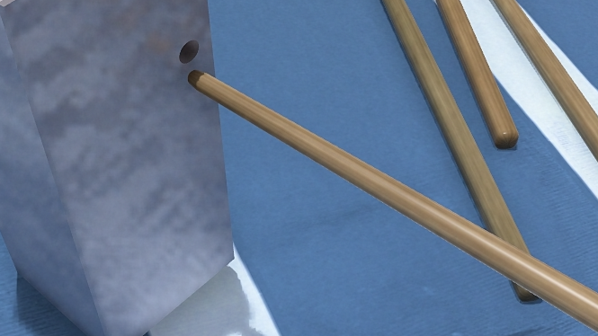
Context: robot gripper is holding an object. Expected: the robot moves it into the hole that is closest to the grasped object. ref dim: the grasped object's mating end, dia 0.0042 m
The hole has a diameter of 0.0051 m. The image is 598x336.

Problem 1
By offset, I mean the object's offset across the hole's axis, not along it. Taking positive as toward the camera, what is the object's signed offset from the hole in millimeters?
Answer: -3.2 mm
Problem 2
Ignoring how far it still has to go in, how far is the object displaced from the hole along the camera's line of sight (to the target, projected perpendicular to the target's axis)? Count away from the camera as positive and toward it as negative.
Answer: +3.2 mm
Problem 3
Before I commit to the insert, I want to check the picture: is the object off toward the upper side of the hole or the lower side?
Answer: It's off toward the lower side in the picture.
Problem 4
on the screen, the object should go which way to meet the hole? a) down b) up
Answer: b
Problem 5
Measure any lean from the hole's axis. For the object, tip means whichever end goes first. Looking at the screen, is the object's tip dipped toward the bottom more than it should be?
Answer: Yes
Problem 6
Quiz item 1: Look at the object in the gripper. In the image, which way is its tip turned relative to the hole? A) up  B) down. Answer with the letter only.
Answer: B
